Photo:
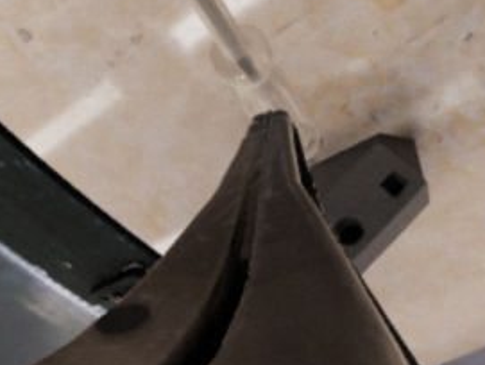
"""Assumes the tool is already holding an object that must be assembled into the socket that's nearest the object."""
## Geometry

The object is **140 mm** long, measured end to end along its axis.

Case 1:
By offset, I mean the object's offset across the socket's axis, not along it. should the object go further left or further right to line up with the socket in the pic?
further left

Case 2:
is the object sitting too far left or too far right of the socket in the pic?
too far right

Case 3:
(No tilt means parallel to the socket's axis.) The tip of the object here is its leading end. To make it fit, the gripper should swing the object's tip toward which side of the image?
Right

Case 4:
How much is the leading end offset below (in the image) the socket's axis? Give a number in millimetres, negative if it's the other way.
-0.3

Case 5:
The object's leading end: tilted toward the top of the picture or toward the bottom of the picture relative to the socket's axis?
Up

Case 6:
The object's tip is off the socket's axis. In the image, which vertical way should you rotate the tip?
Down

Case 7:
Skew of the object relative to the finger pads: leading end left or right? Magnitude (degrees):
0 degrees

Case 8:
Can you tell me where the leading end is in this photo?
(302, 147)

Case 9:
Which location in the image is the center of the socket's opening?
(348, 231)

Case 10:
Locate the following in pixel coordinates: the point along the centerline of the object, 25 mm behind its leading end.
(286, 123)

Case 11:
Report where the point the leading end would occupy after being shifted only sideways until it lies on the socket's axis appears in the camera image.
(291, 149)

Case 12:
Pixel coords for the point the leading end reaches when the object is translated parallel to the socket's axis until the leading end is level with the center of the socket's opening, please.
(355, 230)
